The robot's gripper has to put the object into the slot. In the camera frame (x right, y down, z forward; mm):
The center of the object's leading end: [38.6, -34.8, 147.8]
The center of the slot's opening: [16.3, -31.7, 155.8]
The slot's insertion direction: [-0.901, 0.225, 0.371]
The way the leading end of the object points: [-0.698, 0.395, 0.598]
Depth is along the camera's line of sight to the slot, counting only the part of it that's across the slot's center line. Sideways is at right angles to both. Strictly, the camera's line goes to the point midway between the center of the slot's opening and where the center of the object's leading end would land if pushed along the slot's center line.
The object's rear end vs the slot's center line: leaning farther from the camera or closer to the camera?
Closer

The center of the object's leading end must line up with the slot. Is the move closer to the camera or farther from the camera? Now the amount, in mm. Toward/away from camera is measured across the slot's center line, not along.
Closer, 0.5 mm

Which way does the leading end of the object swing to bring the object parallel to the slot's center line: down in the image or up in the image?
Up

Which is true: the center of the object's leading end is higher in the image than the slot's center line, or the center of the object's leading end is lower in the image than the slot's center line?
Lower
